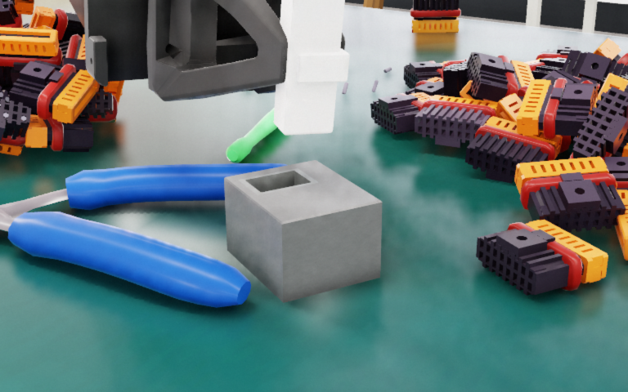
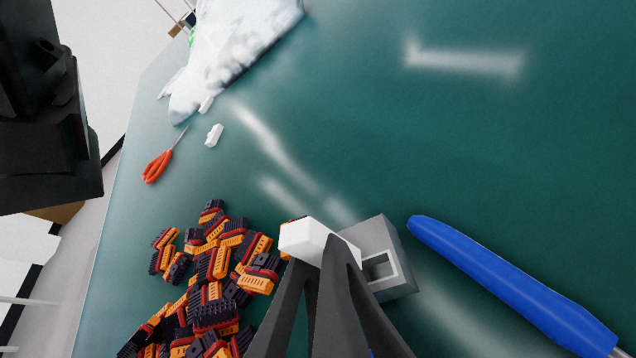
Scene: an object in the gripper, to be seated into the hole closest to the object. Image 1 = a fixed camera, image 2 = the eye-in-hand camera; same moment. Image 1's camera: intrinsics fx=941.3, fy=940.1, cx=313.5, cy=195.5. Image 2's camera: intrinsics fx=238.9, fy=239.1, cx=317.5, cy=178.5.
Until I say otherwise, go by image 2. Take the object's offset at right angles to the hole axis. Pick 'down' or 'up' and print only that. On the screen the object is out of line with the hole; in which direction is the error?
down
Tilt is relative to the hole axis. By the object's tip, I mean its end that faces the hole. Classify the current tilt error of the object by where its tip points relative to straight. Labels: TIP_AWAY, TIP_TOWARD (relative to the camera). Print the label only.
TIP_TOWARD
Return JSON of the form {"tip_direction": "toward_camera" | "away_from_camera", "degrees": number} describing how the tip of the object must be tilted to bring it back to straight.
{"tip_direction": "away_from_camera", "degrees": 5}
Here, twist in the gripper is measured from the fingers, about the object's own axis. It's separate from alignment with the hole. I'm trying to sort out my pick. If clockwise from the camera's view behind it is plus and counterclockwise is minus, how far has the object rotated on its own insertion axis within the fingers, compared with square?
8°
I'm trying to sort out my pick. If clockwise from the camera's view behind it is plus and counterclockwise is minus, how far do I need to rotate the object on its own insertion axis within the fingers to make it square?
-8°
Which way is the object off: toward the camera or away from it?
Away from the camera, 7.5 mm.
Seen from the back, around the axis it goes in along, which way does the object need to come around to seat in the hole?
Counterclockwise
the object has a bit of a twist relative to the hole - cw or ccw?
cw
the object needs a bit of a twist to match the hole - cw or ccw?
ccw
